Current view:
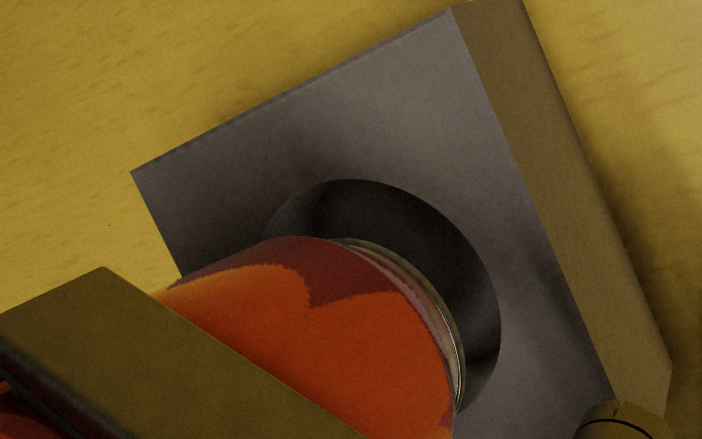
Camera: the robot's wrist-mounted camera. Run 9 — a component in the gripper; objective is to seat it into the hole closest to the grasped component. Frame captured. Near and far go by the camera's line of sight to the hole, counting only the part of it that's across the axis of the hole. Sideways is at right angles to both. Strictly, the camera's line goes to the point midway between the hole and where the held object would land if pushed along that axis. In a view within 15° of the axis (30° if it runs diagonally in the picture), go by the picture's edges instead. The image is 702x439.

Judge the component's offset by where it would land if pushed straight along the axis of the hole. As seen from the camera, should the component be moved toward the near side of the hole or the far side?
near
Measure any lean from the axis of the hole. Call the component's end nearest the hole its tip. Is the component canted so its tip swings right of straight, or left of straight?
Right
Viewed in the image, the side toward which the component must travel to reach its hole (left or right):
Left
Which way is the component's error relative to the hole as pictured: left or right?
Right
